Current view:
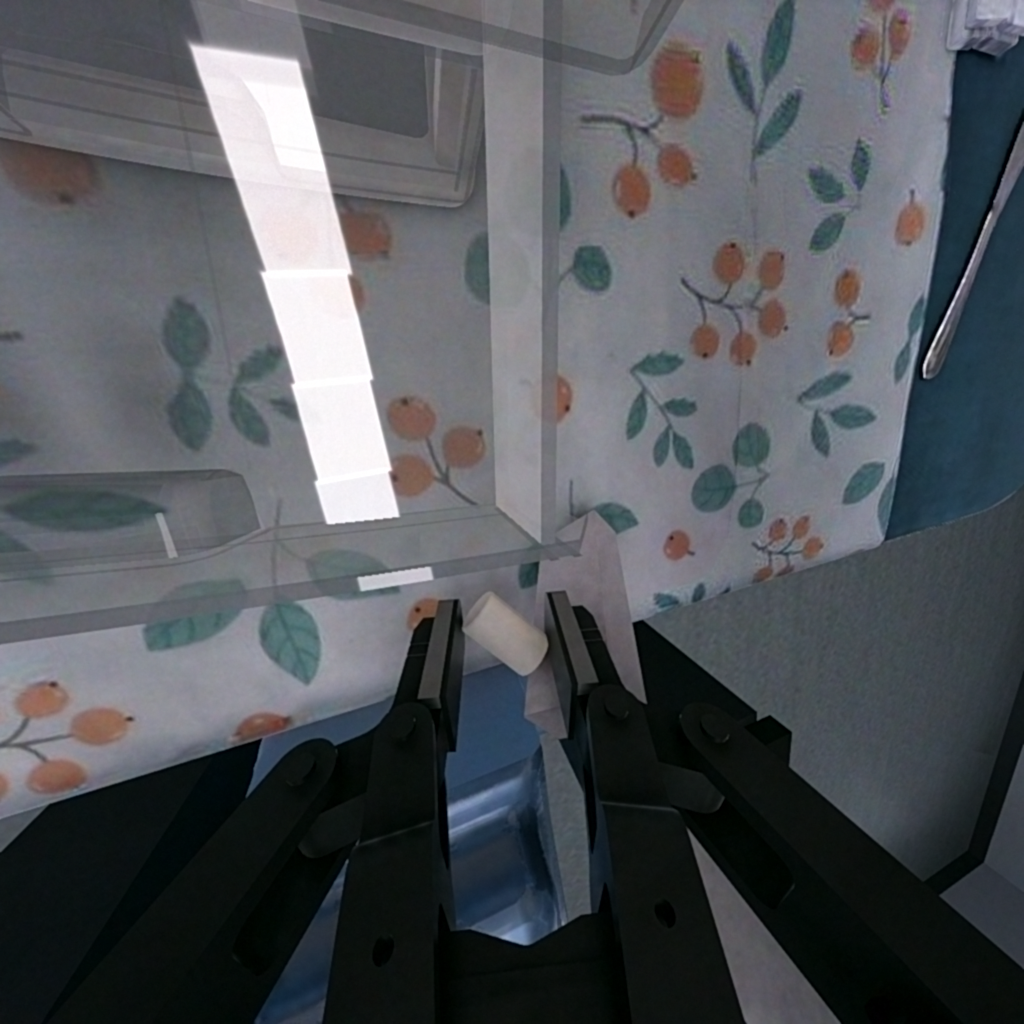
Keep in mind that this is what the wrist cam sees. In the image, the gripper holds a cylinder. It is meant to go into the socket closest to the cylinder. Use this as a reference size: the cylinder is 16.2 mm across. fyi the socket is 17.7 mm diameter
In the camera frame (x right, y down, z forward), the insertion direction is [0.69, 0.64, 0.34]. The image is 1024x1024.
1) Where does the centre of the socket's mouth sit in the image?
(559, 653)
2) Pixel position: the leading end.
(534, 655)
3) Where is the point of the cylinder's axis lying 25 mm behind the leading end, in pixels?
(480, 612)
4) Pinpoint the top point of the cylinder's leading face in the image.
(546, 635)
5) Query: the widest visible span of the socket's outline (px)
49 px
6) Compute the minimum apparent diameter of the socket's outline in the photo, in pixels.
33 px
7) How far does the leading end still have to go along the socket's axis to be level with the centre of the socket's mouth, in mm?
9.5 mm
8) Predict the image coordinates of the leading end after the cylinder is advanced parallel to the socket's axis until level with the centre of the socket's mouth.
(551, 667)
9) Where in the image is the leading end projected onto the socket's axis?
(542, 640)
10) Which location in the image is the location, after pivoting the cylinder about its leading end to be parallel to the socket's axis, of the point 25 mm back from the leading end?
(483, 618)
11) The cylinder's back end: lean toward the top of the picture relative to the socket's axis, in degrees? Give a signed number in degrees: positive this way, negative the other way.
+1
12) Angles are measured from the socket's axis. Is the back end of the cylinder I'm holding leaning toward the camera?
No.
